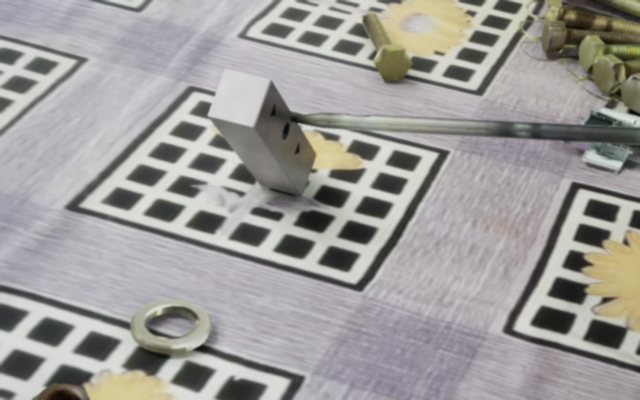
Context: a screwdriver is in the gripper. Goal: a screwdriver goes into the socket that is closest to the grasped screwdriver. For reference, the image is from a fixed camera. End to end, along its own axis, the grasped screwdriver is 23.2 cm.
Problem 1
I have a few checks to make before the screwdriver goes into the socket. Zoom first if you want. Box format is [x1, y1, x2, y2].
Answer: [270, 80, 370, 180]
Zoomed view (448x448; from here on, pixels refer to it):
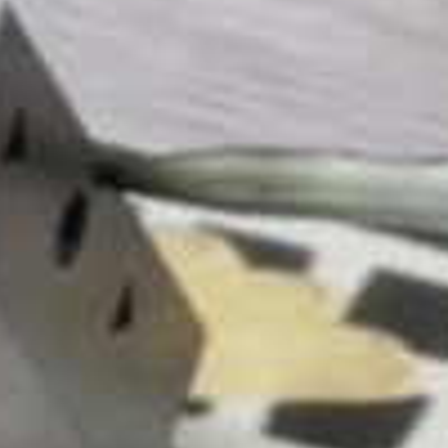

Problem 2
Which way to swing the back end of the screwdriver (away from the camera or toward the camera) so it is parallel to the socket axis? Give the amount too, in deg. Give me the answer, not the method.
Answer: Away, 12.4°

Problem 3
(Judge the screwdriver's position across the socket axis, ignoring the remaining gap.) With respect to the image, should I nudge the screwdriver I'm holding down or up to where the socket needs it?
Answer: down

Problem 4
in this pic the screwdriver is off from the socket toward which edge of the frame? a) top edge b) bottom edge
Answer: a

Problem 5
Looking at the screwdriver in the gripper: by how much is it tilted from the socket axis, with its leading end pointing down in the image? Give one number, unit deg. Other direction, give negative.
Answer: 9.0

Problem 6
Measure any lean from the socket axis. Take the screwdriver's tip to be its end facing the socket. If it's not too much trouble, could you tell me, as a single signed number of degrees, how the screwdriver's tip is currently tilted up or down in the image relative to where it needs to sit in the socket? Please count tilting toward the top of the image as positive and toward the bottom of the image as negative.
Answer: -9.0°

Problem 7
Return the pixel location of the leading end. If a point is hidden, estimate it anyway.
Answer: (97, 173)

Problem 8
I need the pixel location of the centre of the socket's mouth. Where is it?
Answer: (71, 229)

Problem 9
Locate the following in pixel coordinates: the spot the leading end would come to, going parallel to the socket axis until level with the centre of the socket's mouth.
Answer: (90, 171)

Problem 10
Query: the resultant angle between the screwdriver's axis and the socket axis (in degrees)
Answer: 15.3°
